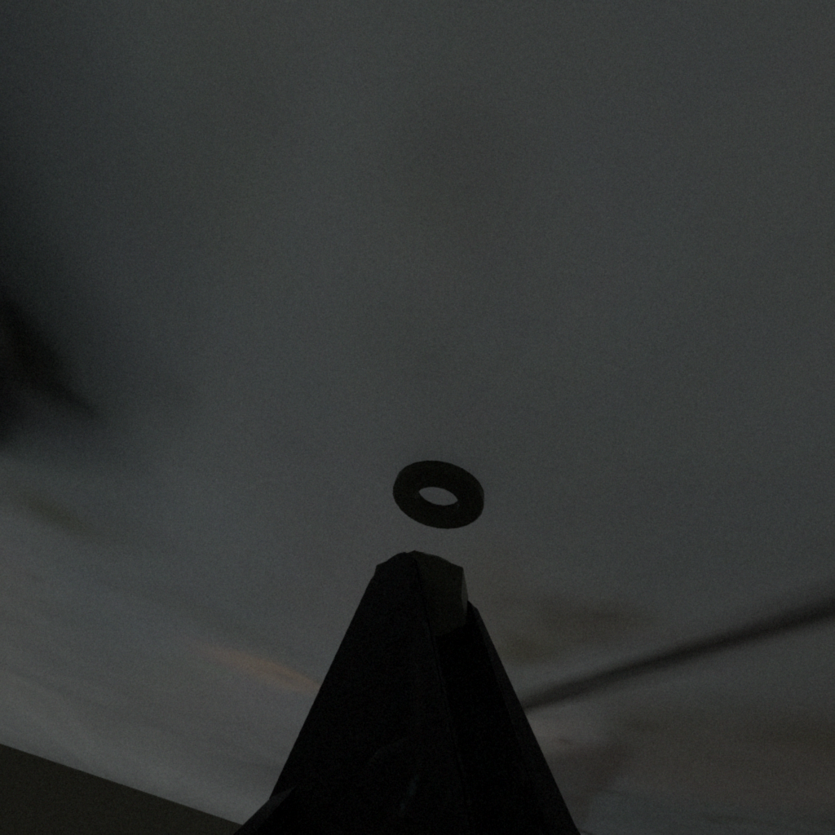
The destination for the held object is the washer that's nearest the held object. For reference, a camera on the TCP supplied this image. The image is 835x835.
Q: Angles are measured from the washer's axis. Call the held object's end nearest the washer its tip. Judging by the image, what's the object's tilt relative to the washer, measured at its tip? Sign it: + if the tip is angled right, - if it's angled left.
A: -3°
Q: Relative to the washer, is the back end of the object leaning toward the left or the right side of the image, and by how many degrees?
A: Toward the right side, 3 degrees
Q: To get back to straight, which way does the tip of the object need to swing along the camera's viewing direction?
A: Toward the camera
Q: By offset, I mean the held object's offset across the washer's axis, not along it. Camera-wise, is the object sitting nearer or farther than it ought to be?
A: farther
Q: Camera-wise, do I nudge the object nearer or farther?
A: nearer
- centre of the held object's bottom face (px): (423, 576)
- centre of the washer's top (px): (436, 501)
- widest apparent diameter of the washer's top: 93 px
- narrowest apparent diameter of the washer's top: 57 px
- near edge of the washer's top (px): (443, 471)
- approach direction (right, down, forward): [0.21, -0.63, 0.74]
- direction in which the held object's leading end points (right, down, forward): [0.14, -0.59, 0.80]
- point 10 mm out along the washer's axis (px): (426, 548)
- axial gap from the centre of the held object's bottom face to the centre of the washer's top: 14 mm
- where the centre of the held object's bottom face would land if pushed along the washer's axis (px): (438, 507)
